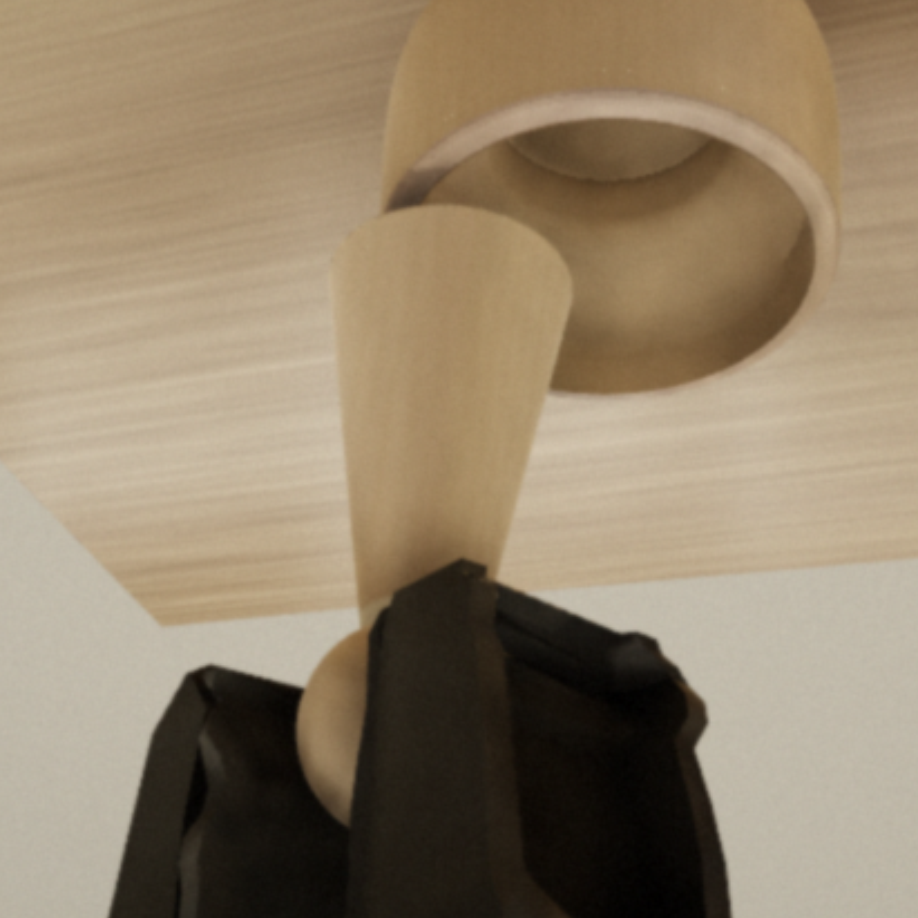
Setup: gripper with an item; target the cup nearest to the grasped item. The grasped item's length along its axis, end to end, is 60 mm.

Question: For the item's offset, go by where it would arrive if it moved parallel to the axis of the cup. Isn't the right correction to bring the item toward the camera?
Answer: No
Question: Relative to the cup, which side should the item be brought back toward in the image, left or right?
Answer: Right
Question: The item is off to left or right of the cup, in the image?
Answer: Left
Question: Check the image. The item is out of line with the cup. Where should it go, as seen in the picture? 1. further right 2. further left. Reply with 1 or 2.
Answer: 1
